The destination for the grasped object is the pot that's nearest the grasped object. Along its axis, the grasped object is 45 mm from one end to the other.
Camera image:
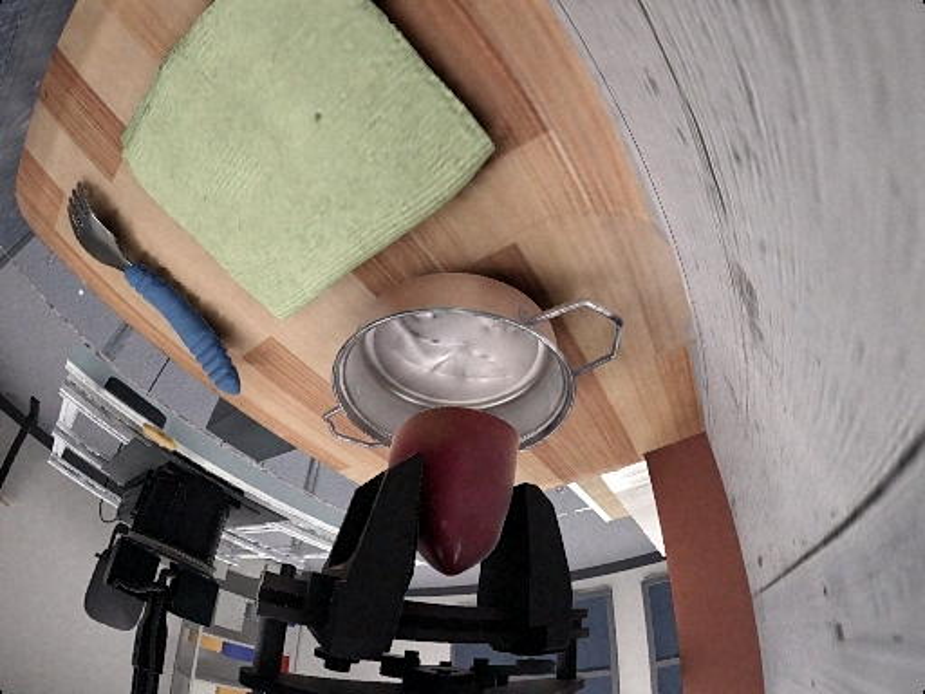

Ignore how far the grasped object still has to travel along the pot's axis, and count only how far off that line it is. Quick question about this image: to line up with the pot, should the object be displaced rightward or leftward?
It should be displaced leftward.

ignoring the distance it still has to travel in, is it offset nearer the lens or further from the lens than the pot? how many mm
nearer the lens, 16.0 mm

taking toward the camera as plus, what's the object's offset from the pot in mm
+16.0 mm

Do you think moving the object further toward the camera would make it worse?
Yes
